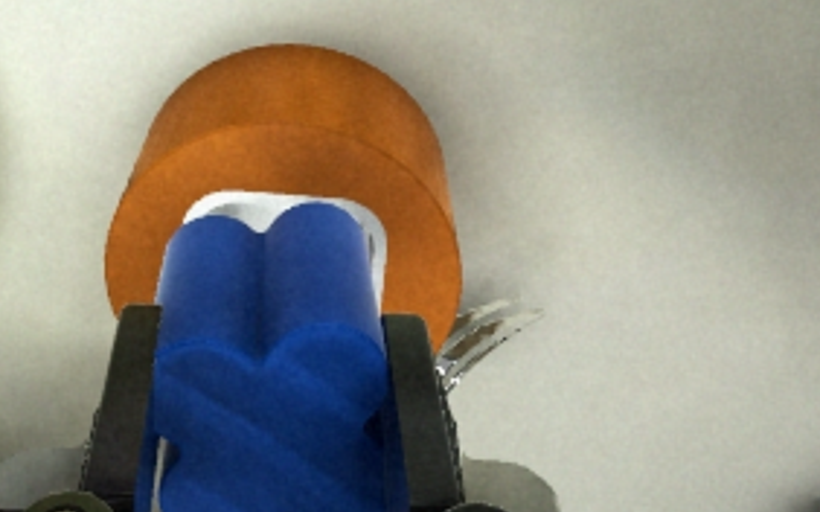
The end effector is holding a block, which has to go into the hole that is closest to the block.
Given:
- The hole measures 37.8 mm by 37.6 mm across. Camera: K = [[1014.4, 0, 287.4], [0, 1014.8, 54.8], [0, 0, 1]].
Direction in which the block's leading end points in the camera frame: [-0.01, -0.30, 0.95]

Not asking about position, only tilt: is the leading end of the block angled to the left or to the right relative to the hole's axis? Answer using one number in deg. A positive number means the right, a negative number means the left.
-3.5

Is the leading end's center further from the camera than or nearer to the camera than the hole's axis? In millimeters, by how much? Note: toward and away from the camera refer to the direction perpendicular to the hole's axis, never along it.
Nearer, 16.1 mm

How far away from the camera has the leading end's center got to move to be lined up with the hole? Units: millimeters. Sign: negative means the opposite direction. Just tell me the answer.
16.1
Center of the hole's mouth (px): (281, 283)
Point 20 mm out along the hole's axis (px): (274, 344)
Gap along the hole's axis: 27.3 mm

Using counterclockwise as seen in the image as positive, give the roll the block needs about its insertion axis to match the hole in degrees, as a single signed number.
-10.8

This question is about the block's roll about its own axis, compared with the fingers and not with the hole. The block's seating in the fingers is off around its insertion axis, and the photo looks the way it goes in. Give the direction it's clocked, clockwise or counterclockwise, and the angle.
counterclockwise, 10.6°

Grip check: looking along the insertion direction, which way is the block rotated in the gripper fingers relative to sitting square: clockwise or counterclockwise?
Counterclockwise
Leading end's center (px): (272, 297)

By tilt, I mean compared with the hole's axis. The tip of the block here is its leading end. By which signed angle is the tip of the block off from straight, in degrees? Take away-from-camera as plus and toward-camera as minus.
+5.5°

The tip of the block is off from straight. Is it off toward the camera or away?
away
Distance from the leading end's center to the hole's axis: 16.2 mm
